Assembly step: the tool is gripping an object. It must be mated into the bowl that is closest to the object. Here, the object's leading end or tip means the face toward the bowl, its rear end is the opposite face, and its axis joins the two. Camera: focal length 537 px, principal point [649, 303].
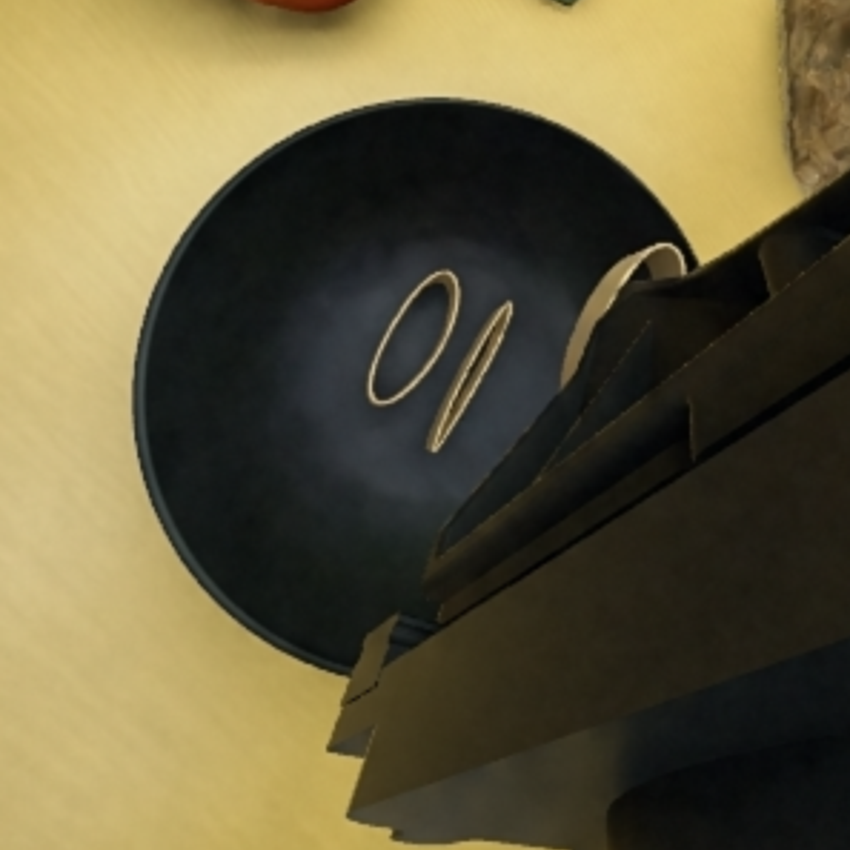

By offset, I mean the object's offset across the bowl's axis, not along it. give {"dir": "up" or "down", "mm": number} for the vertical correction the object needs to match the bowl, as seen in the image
{"dir": "down", "mm": 1}
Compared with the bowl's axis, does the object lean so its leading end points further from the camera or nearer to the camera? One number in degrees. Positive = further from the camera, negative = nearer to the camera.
-1
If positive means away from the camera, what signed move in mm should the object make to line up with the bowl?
-19 mm
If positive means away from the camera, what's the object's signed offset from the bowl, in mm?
+19 mm
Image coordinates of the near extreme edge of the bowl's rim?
[147, 457]
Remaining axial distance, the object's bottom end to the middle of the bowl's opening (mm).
Hard to tell from this far: roughly 19 to 37 mm. A closer look would settle it.
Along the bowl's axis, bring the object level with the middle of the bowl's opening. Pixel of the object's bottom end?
[567, 345]
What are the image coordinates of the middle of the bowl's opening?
[511, 364]
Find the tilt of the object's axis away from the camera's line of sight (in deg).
30
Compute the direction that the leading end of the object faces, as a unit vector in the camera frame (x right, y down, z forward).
[-0.55, 0.15, 0.82]
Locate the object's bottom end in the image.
[610, 334]
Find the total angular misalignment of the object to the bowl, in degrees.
2
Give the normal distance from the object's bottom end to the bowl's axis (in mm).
19
